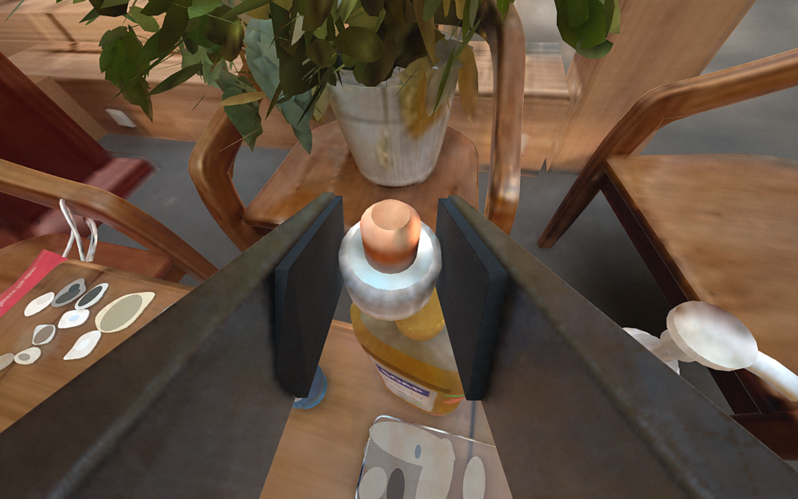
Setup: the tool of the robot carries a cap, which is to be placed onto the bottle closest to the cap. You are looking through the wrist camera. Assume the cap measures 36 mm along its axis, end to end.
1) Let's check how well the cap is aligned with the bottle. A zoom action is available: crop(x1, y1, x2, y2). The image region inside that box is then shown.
crop(300, 150, 570, 420)
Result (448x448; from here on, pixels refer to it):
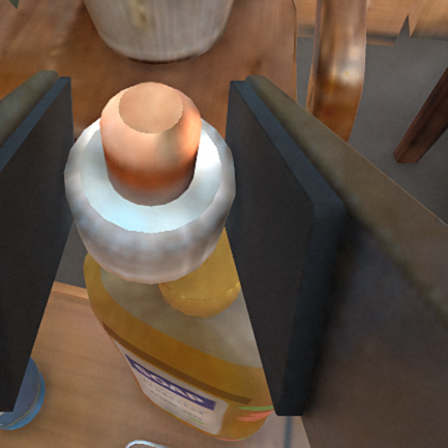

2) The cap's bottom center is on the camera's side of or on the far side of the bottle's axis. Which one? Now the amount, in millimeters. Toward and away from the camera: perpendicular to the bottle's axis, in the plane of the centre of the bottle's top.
camera's side, 2 mm

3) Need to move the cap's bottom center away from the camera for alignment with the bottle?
yes

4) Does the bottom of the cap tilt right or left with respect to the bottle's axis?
left

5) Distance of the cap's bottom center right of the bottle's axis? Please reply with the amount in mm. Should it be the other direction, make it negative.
-11

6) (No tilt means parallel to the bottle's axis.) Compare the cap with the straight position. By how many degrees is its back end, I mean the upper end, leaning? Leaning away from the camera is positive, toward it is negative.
-5°

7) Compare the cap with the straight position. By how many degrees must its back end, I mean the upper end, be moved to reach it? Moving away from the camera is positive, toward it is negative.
+5°

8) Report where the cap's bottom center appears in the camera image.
(150, 211)

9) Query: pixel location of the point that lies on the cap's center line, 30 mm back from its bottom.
(150, 131)

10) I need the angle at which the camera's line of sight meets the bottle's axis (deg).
24°

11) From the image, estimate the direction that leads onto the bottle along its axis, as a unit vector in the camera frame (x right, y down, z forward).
[0.06, 0.57, 0.82]

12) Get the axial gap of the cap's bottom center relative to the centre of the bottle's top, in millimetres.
29 mm

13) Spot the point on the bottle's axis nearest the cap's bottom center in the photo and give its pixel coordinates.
(199, 197)

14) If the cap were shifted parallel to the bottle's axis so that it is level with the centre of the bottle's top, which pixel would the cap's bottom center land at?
(160, 264)
